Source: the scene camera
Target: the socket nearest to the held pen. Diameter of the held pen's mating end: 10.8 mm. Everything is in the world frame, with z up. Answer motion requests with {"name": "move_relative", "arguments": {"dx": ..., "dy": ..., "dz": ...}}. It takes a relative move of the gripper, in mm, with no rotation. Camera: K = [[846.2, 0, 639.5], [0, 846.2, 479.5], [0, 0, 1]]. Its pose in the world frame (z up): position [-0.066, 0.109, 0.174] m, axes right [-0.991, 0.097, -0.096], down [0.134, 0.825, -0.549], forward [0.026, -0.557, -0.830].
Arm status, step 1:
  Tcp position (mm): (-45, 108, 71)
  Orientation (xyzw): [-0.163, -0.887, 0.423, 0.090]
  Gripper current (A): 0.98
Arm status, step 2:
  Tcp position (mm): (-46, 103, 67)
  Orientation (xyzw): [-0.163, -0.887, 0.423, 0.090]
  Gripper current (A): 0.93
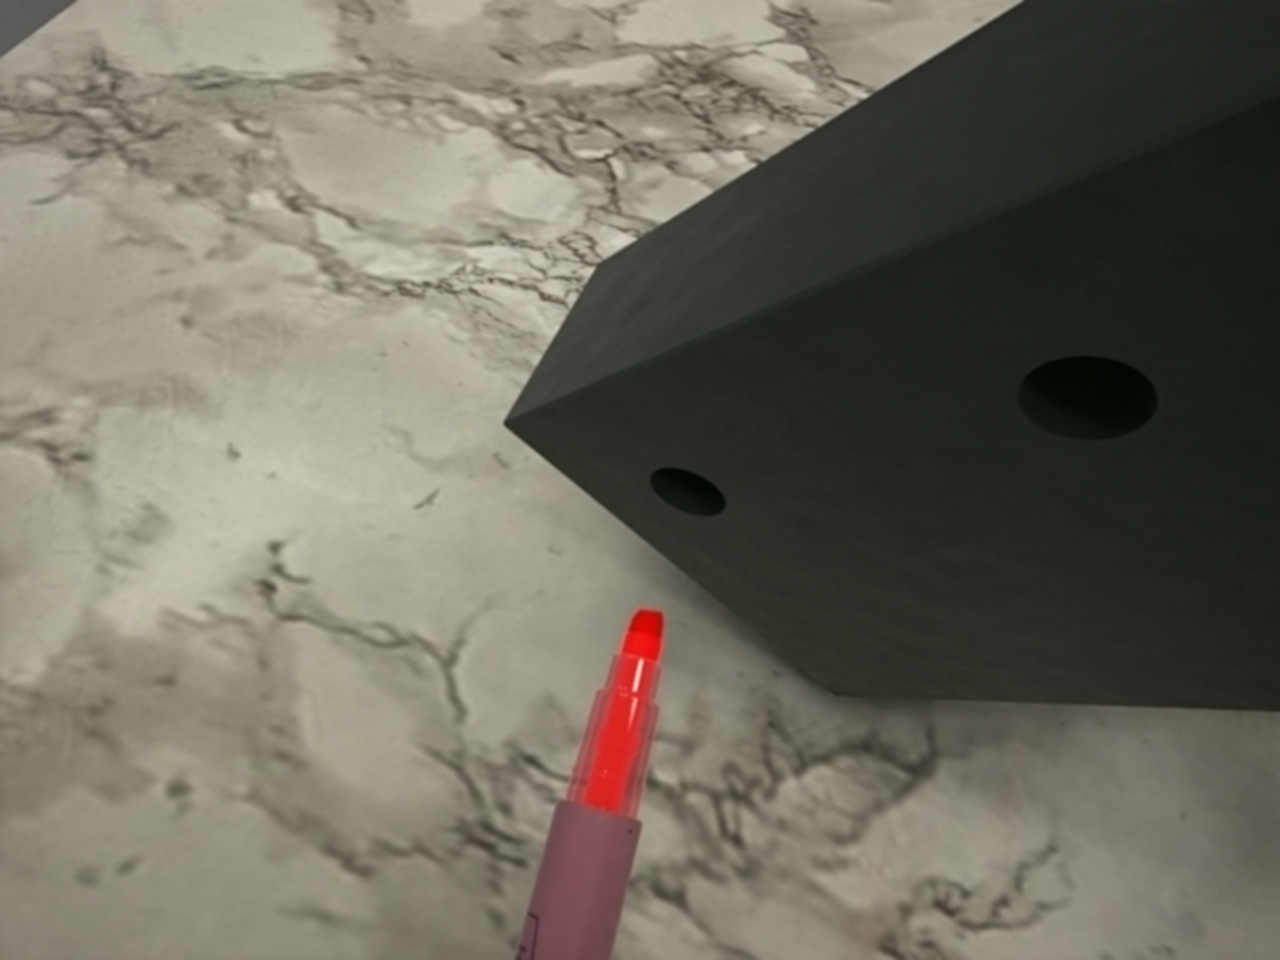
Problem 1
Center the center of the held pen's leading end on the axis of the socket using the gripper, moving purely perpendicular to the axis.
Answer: {"name": "move_relative", "arguments": {"dx": 2, "dy": -1, "dz": 0}}
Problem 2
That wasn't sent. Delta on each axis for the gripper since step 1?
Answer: (-1, -5, -4)
